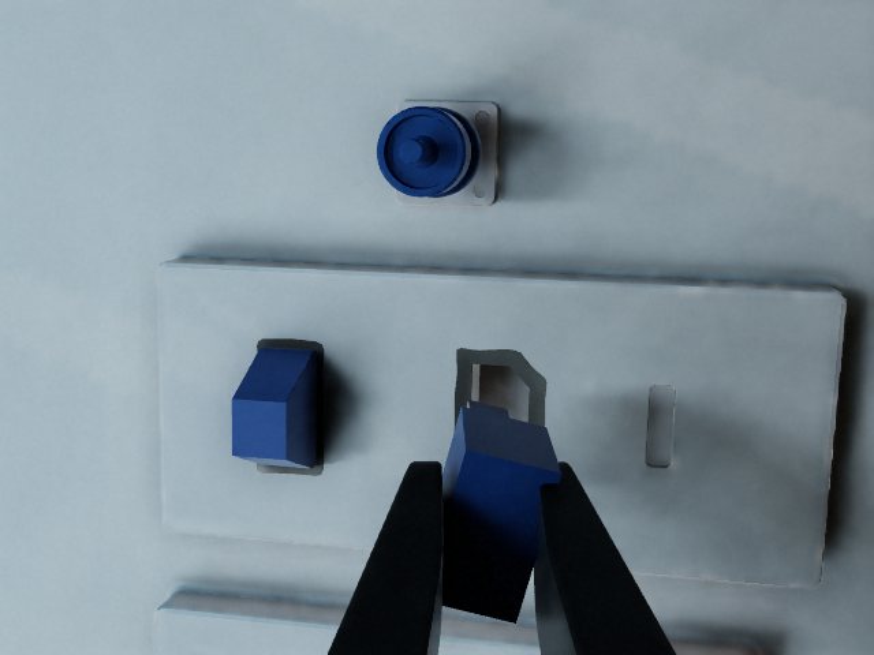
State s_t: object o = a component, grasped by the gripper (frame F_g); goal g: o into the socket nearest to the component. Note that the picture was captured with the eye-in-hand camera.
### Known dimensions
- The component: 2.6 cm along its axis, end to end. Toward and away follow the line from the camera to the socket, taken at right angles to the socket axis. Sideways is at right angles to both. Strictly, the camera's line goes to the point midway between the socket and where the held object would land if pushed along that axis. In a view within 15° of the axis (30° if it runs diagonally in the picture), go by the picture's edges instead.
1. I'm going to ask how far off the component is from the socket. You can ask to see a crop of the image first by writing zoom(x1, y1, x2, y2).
zoom(330, 310, 600, 580)
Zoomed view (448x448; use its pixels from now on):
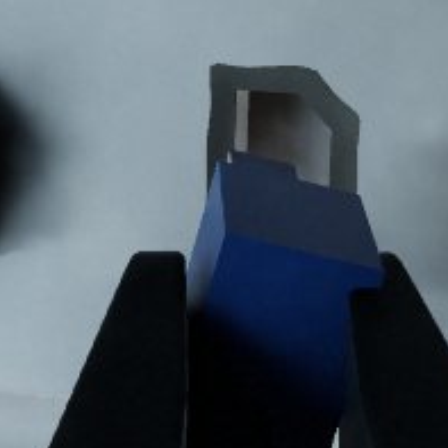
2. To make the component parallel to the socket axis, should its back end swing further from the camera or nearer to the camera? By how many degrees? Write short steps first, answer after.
Leading end at (249, 244)
20 mm back along its center line: (258, 342)
If it were straight, that would be at (216, 317)
The difference has a component of 6.7 px further from the camera
At about 12.2 px/mm, that's 6.7 / 12.2 = 0.5 mm
Its back end leans asin(0.5 / 20) = 1° that way, so its leading end points nearer to the camera
=> Nearer, 1 deg
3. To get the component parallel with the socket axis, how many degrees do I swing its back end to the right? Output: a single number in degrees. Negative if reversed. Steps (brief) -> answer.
Leading end at (249, 244)
20 mm back along its center line: (258, 342)
If it were straight, that would be at (216, 317)
The difference has a component of 49.1 px to the right
At about 13.01 px/mm, that's 49.1 / 13.01 = 3.8 mm
Its back end leans asin(3.8 / 20) = 11° that way, so its leading end points to the left
=> -11
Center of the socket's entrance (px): (280, 179)
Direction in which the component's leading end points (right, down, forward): [0.00, -0.26, 0.97]
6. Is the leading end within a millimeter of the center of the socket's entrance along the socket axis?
No
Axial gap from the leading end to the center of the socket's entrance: 24.1 mm
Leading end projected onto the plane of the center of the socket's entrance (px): (278, 179)
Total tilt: 11 deg
